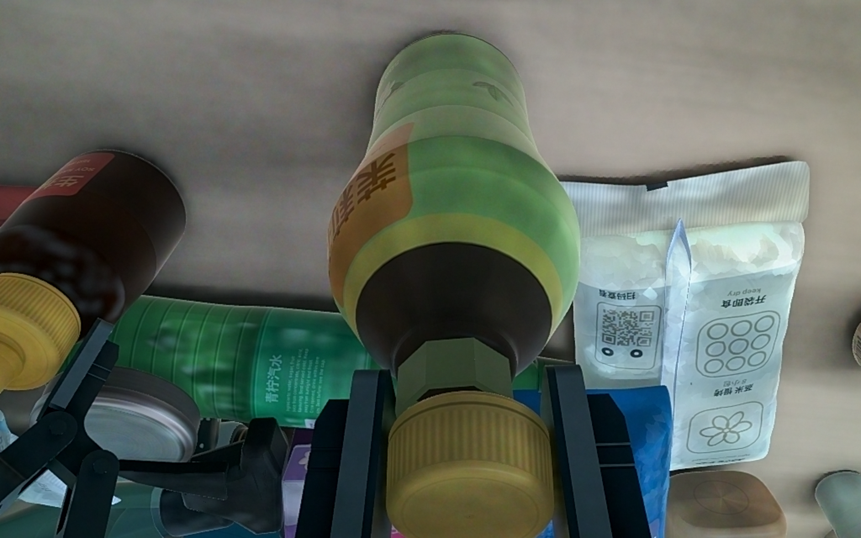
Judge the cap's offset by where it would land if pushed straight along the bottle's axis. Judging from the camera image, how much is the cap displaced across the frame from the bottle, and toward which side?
2.3 mm toward the right

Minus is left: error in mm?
2.3 mm

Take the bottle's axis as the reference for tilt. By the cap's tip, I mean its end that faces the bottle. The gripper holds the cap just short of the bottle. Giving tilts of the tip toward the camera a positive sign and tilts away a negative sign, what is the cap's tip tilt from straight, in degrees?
+4°

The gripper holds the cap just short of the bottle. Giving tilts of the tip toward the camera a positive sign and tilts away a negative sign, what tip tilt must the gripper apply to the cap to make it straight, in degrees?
-4°

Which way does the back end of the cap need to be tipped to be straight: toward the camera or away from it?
The back end needs to be tipped toward the camera.

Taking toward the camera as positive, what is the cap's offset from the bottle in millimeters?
3.1 mm

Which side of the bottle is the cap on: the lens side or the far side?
the lens side

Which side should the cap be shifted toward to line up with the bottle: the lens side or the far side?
the far side
